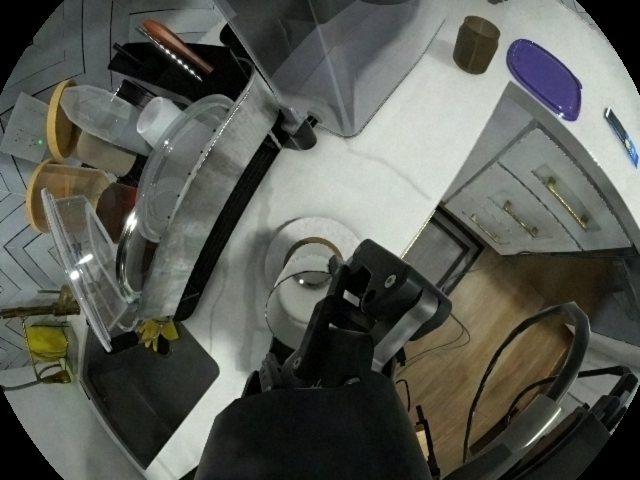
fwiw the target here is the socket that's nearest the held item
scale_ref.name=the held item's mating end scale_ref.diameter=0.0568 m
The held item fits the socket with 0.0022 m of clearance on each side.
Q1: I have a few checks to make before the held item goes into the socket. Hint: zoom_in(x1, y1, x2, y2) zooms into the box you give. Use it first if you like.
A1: zoom_in(270, 220, 380, 330)
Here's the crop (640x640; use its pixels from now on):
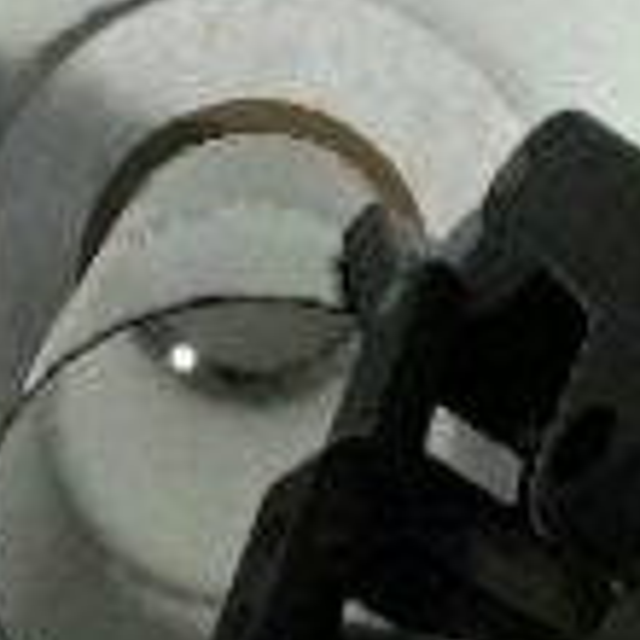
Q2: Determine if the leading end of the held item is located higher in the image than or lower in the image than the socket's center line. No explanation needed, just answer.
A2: higher
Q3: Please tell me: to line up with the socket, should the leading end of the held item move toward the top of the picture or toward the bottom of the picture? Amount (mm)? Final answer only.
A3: down, 4.0 mm
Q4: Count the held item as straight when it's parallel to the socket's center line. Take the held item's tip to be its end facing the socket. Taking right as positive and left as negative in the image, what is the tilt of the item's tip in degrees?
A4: -14°
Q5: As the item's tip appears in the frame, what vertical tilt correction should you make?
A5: Tip tilted down
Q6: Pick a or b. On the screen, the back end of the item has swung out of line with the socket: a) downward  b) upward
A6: a
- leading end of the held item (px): (257, 268)
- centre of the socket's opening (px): (250, 287)
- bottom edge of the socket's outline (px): (250, 445)
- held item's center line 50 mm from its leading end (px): (260, 390)
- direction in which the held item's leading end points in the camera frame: [-0.03, -0.26, 0.96]
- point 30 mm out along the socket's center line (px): (206, 293)
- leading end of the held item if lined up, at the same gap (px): (232, 289)
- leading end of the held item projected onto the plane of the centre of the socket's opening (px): (274, 266)
